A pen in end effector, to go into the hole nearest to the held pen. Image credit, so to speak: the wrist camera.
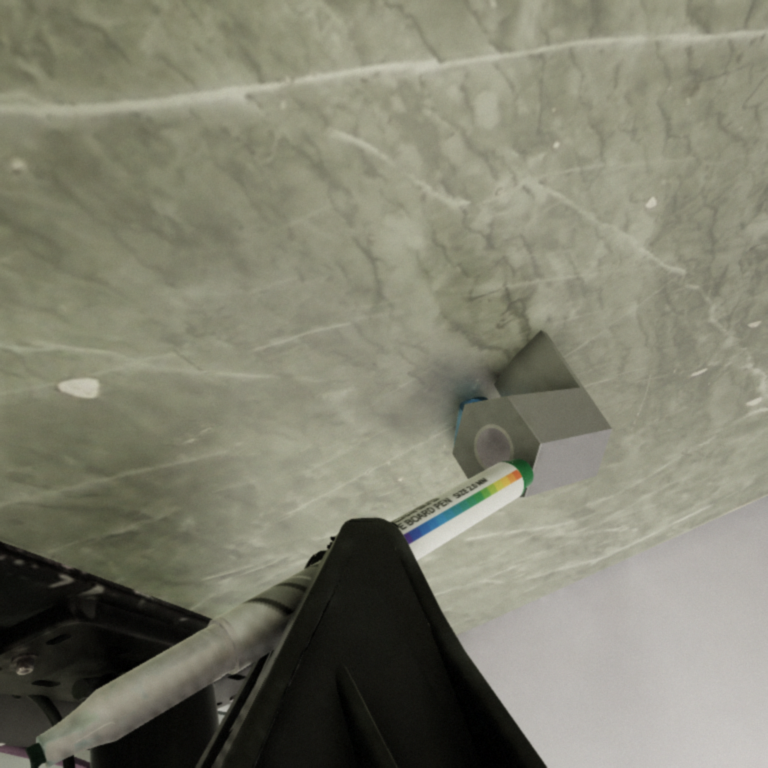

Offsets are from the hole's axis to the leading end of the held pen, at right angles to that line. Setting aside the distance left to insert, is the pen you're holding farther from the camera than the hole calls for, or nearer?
Nearer

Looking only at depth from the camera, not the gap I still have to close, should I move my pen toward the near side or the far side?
Toward the far side.

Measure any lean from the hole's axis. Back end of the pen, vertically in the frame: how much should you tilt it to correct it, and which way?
9°, up

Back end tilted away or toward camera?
toward
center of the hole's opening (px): (493, 448)
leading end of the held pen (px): (520, 472)
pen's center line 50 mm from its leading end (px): (408, 537)
